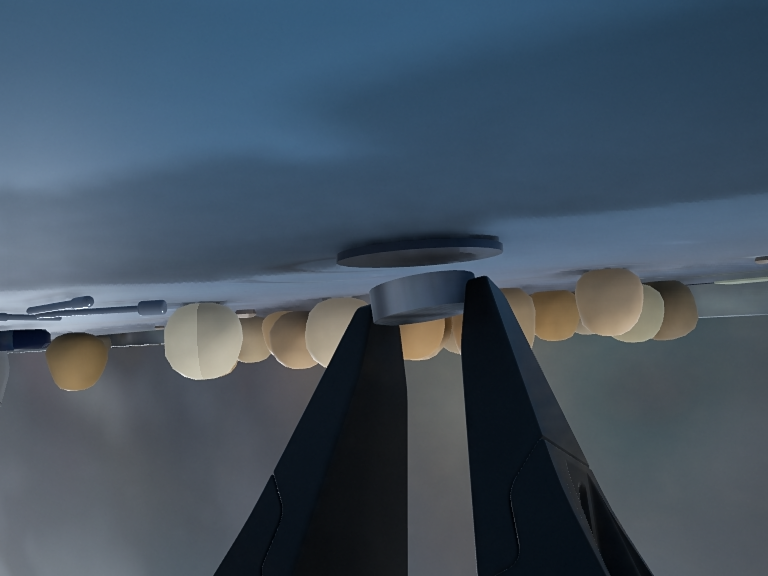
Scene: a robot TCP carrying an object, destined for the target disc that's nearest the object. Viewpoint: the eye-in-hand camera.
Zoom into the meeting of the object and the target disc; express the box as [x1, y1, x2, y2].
[230, 90, 540, 400]
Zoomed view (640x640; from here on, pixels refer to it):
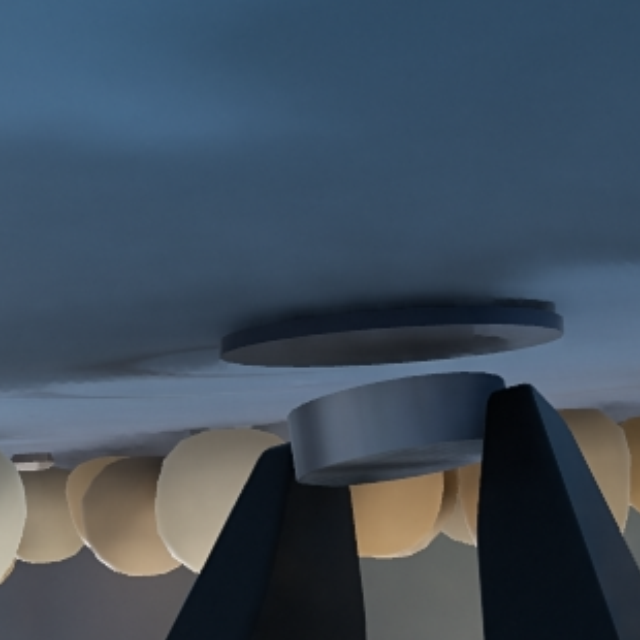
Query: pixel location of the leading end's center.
(395, 400)
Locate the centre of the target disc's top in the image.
(390, 348)
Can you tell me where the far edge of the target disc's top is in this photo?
(391, 364)
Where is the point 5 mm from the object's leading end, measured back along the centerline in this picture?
(404, 454)
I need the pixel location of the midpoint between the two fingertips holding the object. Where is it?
(422, 422)
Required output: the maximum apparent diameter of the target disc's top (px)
342
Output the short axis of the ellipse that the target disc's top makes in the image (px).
37
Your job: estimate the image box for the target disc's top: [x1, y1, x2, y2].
[222, 324, 562, 368]
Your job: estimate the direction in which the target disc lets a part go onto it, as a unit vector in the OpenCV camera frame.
[-0.07, -1.00, 0.06]
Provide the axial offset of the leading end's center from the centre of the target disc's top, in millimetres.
4.3
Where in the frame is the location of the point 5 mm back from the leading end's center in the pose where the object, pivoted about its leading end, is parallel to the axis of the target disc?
(399, 455)
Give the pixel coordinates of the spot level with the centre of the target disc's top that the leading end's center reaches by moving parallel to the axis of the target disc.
(392, 354)
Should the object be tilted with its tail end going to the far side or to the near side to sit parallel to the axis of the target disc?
Far side
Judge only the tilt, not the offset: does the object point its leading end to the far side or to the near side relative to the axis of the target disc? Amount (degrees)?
7° to the far side
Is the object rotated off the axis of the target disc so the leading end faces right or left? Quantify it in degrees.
6° left
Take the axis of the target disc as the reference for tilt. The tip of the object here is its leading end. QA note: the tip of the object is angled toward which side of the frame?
Left
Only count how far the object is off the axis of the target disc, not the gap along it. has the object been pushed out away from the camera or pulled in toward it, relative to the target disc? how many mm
pushed out away from the camera, 4.7 mm
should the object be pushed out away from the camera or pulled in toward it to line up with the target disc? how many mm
pulled in toward the camera, 4.7 mm
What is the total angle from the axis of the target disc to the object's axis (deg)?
9
